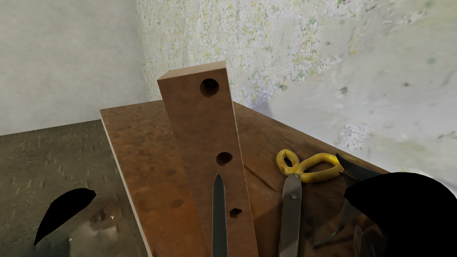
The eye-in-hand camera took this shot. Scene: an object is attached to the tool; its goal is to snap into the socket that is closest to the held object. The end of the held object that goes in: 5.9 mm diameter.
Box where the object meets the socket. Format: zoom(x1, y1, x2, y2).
zoom(170, 130, 270, 230)
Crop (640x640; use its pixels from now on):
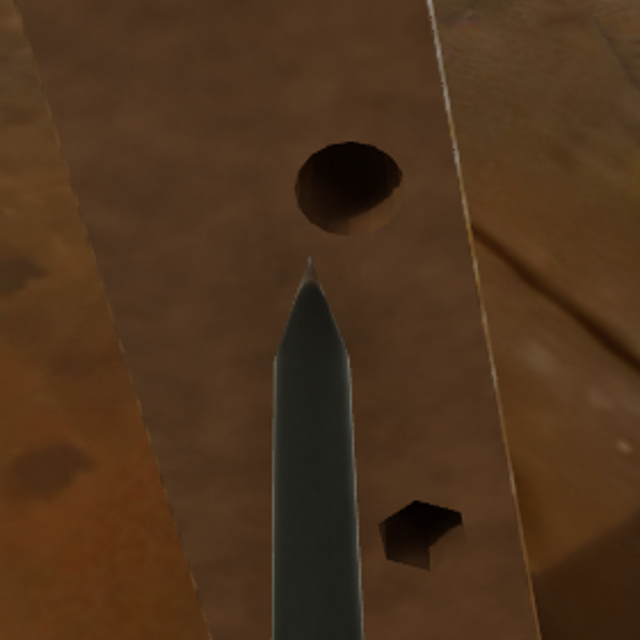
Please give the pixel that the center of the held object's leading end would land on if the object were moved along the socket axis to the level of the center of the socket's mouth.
[312, 176]
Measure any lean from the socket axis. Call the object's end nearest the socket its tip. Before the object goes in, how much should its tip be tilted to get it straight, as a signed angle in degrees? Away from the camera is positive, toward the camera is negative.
+9°
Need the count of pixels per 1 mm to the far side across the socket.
8.9
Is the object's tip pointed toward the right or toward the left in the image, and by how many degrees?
Toward the left, 2°
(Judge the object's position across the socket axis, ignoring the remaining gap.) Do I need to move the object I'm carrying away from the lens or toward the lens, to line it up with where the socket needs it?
I need to move it away from the lens.
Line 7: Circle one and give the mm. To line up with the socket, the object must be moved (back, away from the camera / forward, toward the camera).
Back, away from the camera, 1 mm
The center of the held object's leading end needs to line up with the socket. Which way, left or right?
right
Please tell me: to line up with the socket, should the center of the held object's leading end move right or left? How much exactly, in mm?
right, 4 mm
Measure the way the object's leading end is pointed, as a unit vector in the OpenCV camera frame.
[-0.06, -0.54, 0.84]
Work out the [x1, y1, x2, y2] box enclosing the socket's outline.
[295, 142, 404, 235]
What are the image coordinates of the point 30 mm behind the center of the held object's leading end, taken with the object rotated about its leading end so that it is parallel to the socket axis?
[299, 517]
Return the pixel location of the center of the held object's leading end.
[309, 256]
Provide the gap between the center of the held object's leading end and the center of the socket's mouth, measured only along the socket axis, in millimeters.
13 mm
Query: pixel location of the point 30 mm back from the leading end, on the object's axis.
[318, 562]
